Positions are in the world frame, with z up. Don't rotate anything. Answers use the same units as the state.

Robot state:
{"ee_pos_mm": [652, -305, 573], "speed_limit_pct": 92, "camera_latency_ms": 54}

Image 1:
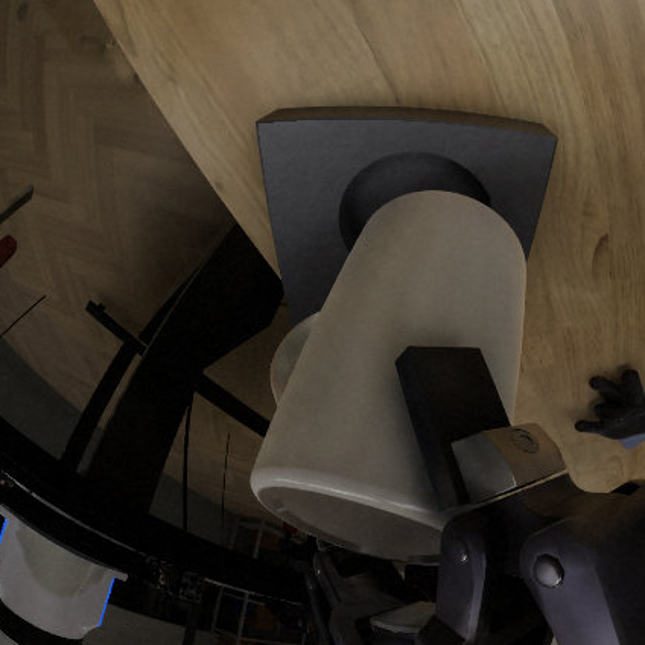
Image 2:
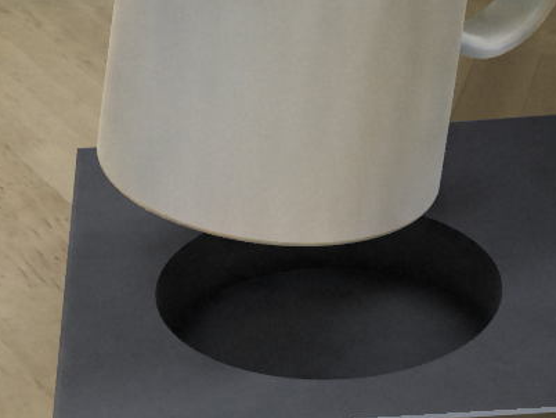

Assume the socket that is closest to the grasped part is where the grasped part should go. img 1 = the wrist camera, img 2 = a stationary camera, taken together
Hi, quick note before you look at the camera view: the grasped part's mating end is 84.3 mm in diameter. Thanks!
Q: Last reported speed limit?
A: 92%
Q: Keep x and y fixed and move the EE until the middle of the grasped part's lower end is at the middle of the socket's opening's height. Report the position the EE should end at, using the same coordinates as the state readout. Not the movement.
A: [652, -305, 541]
